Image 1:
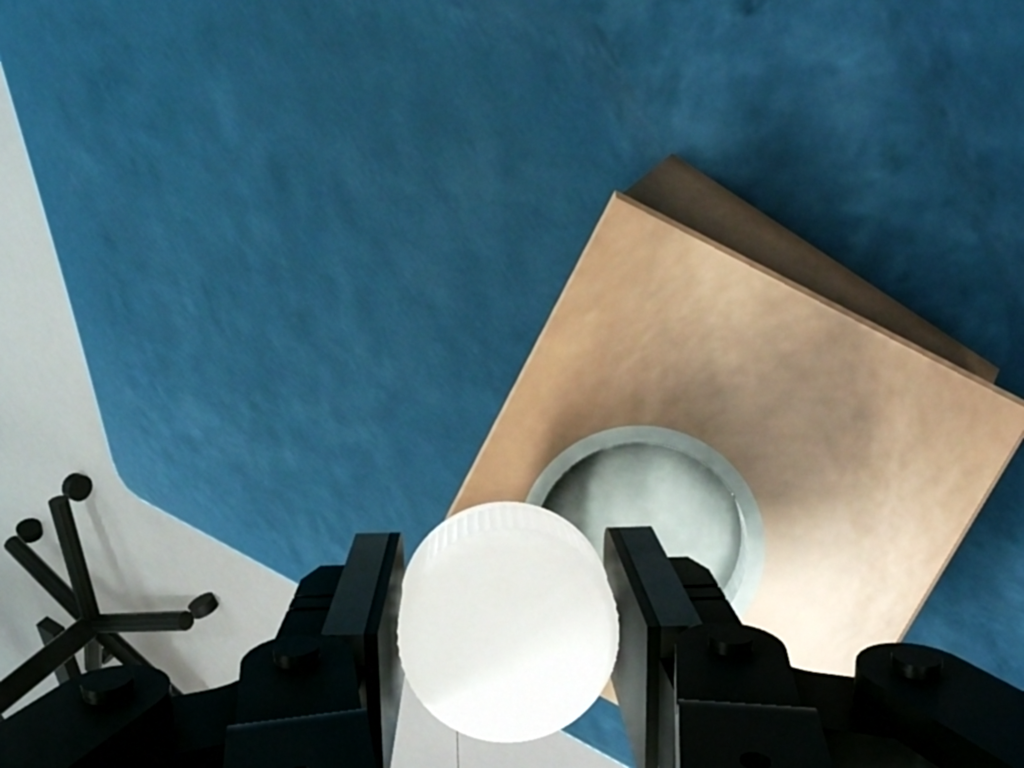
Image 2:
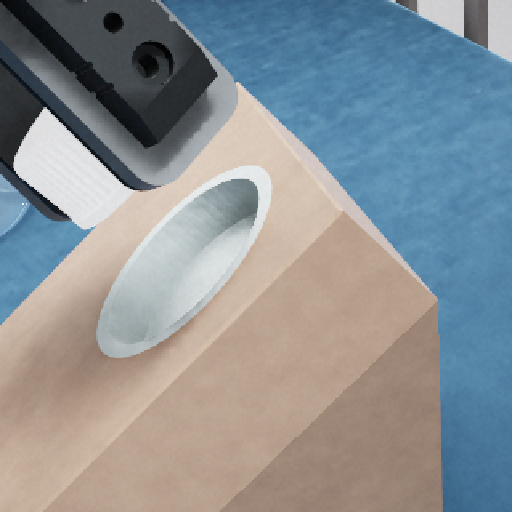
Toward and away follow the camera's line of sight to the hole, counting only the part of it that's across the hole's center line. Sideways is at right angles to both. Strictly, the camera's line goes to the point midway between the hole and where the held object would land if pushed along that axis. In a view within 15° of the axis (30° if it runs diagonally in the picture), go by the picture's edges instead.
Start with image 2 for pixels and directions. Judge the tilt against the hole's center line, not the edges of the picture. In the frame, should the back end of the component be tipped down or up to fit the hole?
up

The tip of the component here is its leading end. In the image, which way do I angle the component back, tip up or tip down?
Tip down

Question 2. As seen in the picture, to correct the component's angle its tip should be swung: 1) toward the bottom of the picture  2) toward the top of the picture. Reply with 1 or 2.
1

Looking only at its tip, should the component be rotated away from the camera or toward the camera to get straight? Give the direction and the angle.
Away from the camera, 7.4°

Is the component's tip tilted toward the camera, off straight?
Yes.

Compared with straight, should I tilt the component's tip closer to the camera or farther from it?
Farther from the camera.

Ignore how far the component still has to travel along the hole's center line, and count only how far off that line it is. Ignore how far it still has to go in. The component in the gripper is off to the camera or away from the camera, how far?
To the camera, 19 mm.

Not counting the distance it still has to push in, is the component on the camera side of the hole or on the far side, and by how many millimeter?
On the camera side, 19 mm.

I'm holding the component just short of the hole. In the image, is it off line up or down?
up
